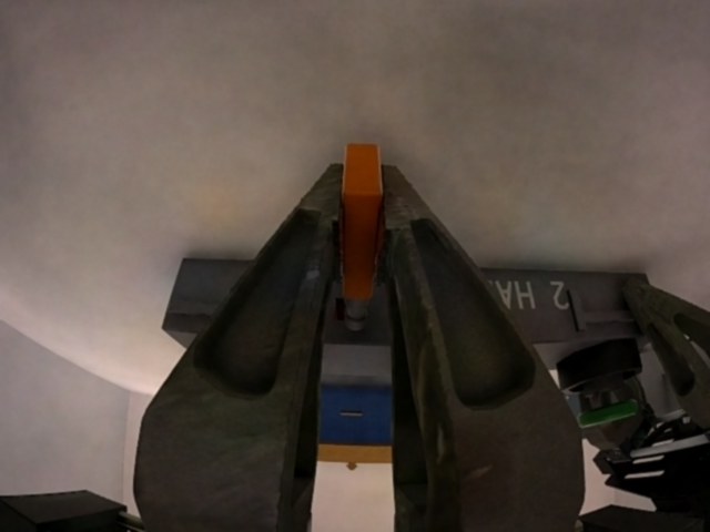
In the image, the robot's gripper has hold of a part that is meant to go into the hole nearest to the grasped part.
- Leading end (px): (355, 321)
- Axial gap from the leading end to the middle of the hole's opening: 5 mm
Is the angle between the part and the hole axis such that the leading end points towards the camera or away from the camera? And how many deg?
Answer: Towards, 7°
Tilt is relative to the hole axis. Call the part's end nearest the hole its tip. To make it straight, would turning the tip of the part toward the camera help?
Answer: No
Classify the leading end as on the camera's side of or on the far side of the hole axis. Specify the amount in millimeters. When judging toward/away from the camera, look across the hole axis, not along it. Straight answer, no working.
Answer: Camera's side, 7 mm
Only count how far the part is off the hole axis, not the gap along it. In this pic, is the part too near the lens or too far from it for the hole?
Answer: Too near
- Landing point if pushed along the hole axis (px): (355, 326)
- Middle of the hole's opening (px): (346, 309)
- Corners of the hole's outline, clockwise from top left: (334, 298), (359, 298), (358, 321), (333, 320)
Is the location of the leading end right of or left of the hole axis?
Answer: Right
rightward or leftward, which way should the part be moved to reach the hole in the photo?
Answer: leftward
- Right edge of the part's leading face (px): (366, 321)
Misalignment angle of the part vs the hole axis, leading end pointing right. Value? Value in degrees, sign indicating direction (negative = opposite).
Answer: -1
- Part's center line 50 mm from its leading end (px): (360, 218)
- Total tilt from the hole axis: 7°
